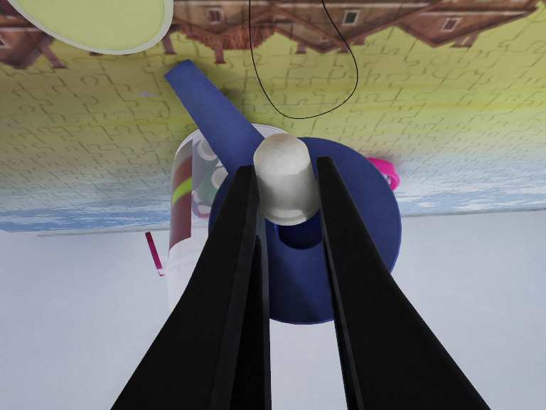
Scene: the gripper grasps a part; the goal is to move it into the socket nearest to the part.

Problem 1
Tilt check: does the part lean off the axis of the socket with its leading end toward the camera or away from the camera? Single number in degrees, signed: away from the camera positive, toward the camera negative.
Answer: -19
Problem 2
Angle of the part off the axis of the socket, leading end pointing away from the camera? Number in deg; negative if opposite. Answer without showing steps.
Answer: -19
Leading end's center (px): (289, 199)
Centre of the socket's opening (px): (301, 222)
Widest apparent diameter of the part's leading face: 64 px
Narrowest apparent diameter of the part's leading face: 50 px
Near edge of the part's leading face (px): (295, 224)
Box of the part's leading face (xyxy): [258, 175, 321, 225]
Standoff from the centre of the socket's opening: 23.4 mm
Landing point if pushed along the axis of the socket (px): (296, 223)
